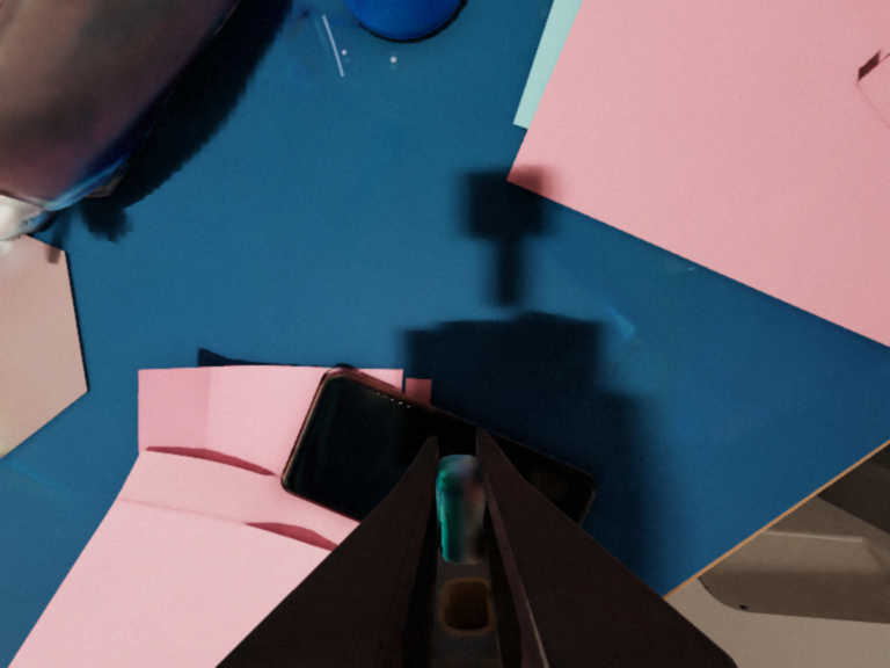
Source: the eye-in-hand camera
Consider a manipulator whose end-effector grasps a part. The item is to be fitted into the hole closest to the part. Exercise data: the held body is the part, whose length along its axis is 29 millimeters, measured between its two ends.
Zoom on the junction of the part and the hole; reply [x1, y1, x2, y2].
[360, 388, 640, 668]
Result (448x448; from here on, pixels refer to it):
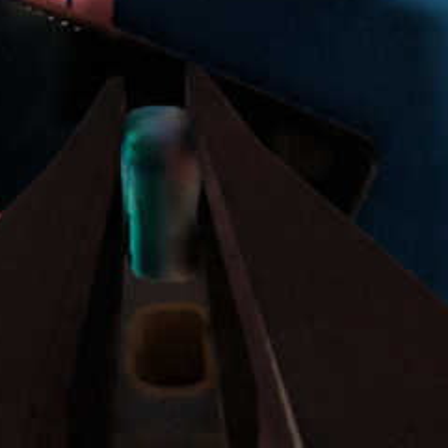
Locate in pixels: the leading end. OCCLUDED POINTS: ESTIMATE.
[164, 259]
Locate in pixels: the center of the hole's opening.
[171, 345]
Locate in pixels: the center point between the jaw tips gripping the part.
[154, 93]
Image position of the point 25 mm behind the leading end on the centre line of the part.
[160, 135]
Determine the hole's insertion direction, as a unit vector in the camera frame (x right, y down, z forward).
[0.09, 0.99, 0.09]
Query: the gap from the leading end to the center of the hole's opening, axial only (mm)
21.7 mm
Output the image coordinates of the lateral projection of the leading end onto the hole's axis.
[162, 245]
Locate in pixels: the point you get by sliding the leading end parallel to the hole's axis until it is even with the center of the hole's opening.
[174, 362]
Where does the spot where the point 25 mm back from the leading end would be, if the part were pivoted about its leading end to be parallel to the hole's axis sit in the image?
[153, 134]
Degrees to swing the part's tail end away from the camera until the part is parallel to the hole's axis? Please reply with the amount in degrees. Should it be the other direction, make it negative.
+1
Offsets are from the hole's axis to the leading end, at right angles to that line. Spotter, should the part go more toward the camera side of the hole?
No
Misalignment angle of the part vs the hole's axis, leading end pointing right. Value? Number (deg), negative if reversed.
-3
